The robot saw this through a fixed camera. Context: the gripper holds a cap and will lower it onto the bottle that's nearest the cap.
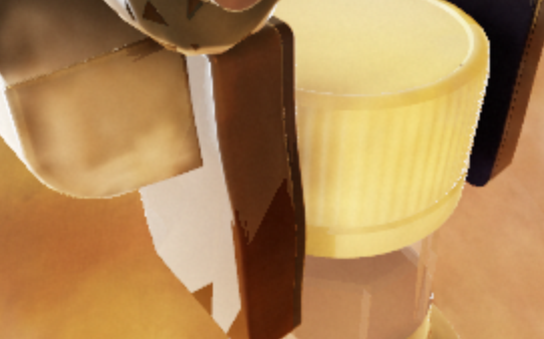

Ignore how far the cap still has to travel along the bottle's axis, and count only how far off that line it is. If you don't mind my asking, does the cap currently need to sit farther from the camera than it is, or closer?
closer
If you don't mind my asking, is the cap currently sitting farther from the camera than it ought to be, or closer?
farther
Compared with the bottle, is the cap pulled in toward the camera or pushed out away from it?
Pushed out
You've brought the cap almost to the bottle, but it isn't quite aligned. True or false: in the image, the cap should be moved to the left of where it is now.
False
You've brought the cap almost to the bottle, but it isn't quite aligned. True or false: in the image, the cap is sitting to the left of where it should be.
True
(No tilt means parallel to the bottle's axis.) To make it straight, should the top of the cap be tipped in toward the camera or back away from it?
It should be tipped 1.7 degrees in toward the camera.
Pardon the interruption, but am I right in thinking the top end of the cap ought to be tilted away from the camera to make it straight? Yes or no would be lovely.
No
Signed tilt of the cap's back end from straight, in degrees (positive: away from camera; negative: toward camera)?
+1.7°
